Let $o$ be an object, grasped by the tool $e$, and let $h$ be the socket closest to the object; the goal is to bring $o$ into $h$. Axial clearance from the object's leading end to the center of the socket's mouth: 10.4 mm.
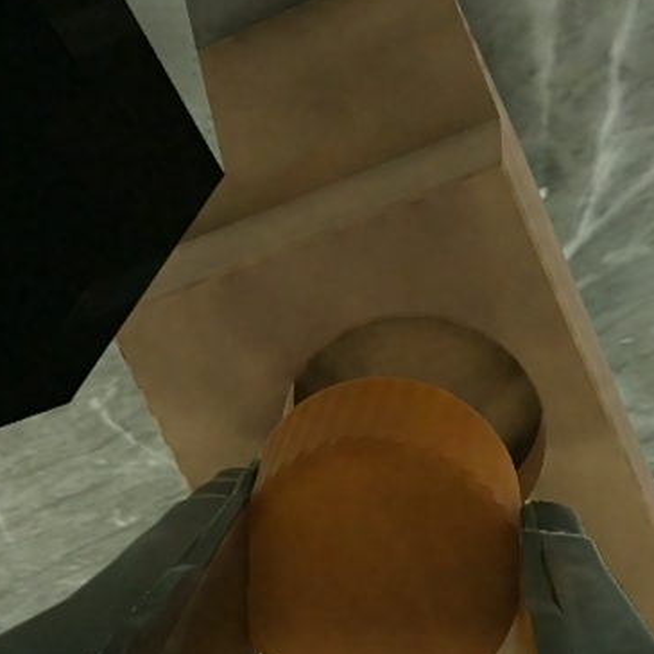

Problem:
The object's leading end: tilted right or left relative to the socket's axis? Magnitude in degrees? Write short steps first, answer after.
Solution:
Leading end at [384, 505]
10 mm back along its center line: [378, 551]
If it were straight, that would be at [377, 557]
The difference has a component of 0.5 px right
At about 10.33 px/mm, that's 0.5 / 10.33 = 0.0 mm
Its tail end leans asin(0.0 / 10) = 0° that way
So: 0°
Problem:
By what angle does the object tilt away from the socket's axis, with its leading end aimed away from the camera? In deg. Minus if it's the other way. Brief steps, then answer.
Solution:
Leading end at [384, 505]
10 mm back along its center line: [378, 551]
If it were straight, that would be at [377, 557]
The difference has a component of 5.6 px towards the camera
At about 9.25 px/mm, that's 5.6 / 9.25 = 0.6 mm
Its tail end leans asin(0.6 / 10) = 3° that way, so its leading end points away from the camera
So: 3
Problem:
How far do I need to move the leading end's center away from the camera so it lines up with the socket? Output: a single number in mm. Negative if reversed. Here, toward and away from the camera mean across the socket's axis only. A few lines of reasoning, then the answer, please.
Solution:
Leading end at [384, 505], socket at [413, 437]
Gap along the axis ≈ 10.4 mm
Pushed straight in, it lands at [391, 458]
Its miss has a component of 24.3 px away from the camera
Scale that way ≈ 8.25 px/mm
Offset = 24.3 / 8.25 = 2.9 mm
So: -2.9
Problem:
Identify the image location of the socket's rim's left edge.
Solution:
[282, 420]
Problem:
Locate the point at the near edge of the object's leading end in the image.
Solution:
[400, 377]
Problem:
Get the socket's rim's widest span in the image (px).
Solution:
264
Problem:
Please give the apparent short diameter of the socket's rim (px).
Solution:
241
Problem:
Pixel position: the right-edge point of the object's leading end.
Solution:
[519, 522]
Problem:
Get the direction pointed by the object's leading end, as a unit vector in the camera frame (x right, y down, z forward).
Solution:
[0.04, -0.18, 0.98]
